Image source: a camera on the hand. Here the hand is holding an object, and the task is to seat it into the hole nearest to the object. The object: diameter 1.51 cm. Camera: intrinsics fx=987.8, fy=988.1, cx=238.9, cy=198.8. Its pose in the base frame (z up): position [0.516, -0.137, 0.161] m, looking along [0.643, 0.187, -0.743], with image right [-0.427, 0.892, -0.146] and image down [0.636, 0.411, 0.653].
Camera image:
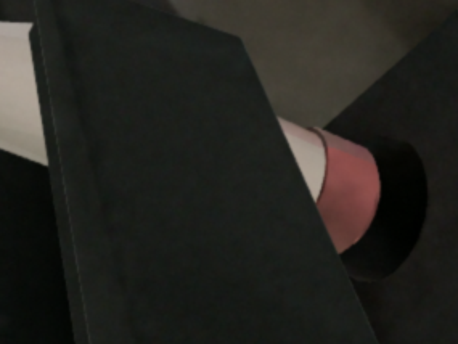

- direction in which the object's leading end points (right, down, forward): [0.85, 0.28, 0.45]

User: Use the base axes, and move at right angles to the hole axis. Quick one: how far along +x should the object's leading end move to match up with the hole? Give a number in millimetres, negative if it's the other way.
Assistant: -0.3

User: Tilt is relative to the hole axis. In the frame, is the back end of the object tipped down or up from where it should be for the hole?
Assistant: up
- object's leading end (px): x=350, y=203

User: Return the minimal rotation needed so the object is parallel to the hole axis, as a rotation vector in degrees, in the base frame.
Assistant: [-7, 1, 0]
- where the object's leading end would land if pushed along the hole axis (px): x=373, y=208

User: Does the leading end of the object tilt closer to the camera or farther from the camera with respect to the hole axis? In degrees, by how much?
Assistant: closer, 5°

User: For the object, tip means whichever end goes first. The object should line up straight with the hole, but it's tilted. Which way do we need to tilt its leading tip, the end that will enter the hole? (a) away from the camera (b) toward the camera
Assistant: a
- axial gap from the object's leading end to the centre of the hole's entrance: 3.8 mm
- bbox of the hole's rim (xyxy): [327, 134, 427, 282]
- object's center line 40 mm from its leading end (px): x=62, y=101

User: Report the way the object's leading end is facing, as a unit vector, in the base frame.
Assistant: [0.11, 0.96, -0.27]
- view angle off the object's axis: 57°
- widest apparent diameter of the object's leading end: 115 px
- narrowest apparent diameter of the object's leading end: 63 px
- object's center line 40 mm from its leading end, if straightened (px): x=63, y=137
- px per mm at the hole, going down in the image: 7.7

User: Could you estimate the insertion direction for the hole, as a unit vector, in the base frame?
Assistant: [0.10, 0.91, -0.40]
